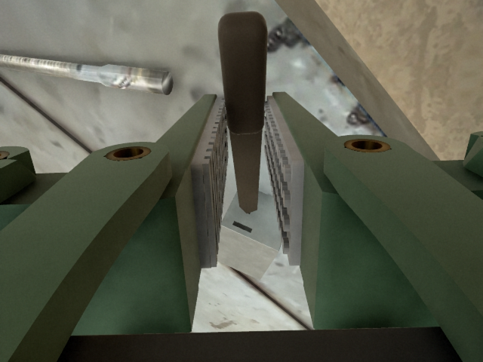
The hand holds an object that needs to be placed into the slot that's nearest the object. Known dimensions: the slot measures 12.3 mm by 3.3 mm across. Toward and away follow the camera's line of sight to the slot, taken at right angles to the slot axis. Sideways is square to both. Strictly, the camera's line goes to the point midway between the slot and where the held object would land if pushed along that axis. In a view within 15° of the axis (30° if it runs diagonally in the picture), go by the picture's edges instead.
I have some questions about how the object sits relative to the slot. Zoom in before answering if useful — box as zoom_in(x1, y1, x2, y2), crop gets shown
zoom_in(200, 150, 300, 250)
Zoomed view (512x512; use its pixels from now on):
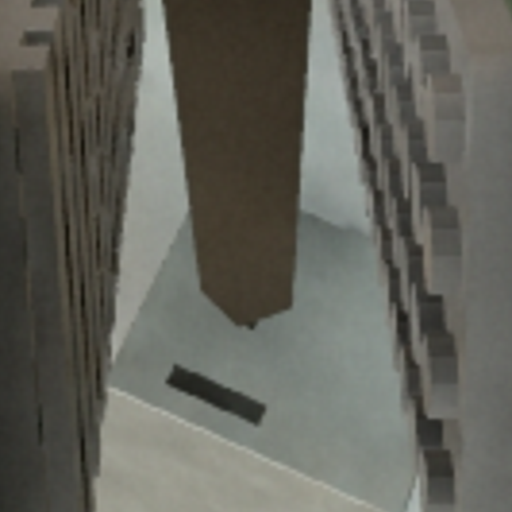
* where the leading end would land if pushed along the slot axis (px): (211, 398)
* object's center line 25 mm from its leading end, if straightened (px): (307, 182)
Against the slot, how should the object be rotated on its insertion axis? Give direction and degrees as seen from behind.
Clockwise 24.9°
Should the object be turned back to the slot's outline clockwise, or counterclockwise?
clockwise
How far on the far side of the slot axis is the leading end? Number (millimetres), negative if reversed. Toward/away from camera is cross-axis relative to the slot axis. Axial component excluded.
-1
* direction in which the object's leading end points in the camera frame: [0.03, 0.51, 0.86]
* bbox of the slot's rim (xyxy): [164, 363, 267, 426]
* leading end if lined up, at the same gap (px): (250, 317)
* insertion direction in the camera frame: [-0.24, 0.63, 0.74]
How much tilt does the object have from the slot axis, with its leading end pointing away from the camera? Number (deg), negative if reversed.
14.8
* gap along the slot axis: 16 mm
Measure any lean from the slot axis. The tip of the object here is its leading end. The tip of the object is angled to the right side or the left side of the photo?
It is angled to the right side.
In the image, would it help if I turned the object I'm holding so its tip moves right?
No
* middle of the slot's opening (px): (216, 394)
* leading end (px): (245, 321)
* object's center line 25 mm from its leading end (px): (242, 212)
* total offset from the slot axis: 1 mm
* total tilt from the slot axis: 18.3 deg
